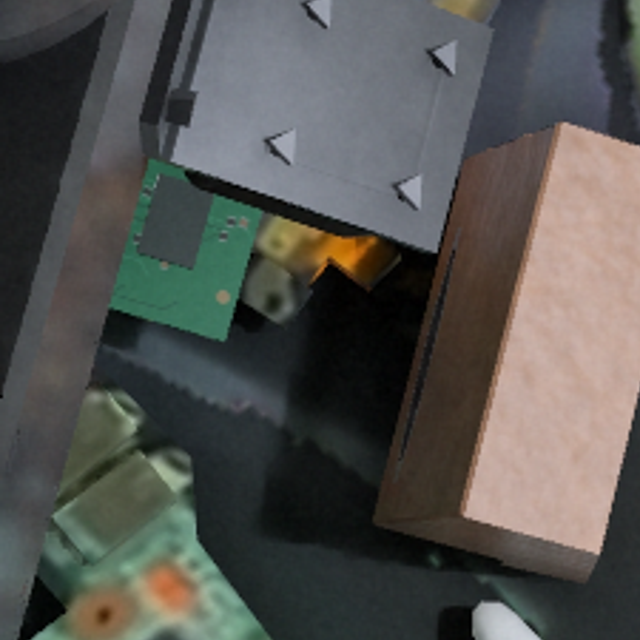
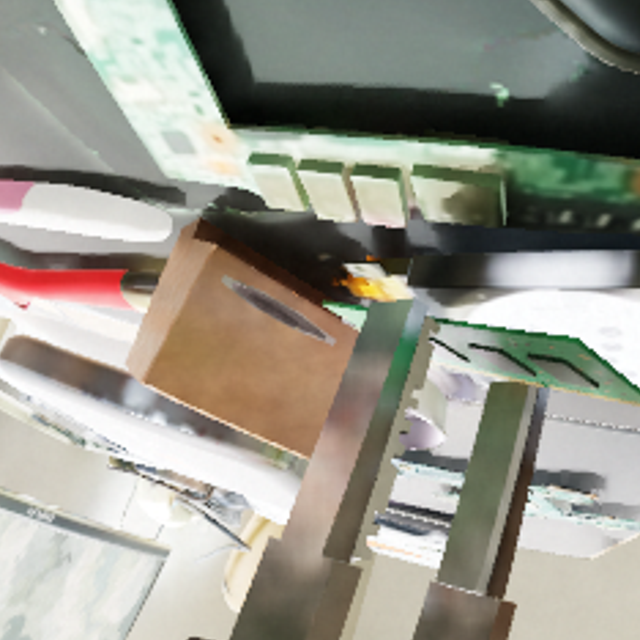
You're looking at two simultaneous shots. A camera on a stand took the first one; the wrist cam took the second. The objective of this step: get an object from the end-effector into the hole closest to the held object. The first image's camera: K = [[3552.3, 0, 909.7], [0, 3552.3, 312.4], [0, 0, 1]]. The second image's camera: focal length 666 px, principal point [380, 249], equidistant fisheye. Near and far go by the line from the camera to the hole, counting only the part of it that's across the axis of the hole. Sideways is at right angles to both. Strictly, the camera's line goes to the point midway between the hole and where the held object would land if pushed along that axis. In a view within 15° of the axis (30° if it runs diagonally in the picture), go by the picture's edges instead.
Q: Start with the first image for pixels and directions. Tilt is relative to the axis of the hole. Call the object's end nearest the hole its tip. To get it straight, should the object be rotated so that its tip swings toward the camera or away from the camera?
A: Away from the camera
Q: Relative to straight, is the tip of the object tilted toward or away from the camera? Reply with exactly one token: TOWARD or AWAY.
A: TOWARD
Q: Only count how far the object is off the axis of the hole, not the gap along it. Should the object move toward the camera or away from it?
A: toward
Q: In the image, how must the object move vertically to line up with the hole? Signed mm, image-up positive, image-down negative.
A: -8.4 mm
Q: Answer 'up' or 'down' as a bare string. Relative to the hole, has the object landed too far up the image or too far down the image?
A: up
